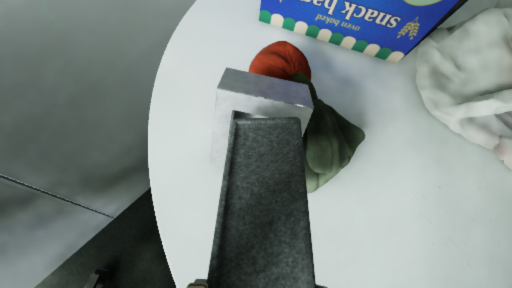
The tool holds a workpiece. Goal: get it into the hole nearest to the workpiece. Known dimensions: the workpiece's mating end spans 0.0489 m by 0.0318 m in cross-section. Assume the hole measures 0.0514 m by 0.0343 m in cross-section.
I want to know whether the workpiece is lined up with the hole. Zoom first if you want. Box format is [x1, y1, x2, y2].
[120, 8, 400, 288]
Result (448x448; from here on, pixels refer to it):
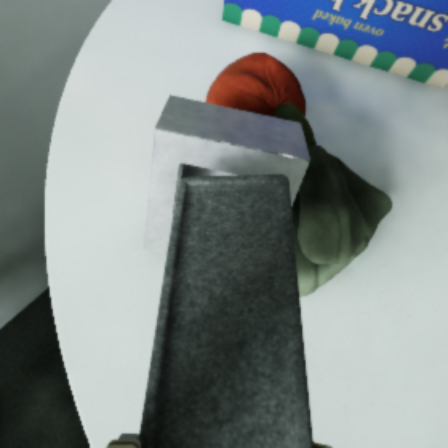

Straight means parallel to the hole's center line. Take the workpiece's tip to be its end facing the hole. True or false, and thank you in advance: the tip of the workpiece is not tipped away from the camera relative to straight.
True

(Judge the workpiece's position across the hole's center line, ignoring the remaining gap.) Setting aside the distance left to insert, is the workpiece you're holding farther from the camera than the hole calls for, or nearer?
Nearer

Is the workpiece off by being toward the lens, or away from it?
Toward the lens, 15.2 mm.

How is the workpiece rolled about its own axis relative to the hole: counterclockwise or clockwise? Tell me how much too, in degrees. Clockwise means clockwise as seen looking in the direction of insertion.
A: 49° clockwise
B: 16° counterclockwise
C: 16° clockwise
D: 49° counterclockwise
B

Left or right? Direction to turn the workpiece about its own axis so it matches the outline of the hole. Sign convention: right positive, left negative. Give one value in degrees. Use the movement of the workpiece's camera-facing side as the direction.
16

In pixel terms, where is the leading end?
(235, 197)

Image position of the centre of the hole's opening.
(222, 199)

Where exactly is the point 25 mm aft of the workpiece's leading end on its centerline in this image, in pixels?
(234, 241)

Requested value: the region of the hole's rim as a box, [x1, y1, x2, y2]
[171, 162, 278, 232]

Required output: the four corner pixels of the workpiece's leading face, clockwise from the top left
(182, 175), (285, 171), (283, 216), (192, 218)

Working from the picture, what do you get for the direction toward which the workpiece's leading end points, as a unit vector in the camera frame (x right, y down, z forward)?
[0.05, -0.79, 0.62]

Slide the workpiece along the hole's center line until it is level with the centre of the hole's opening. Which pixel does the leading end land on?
(236, 176)
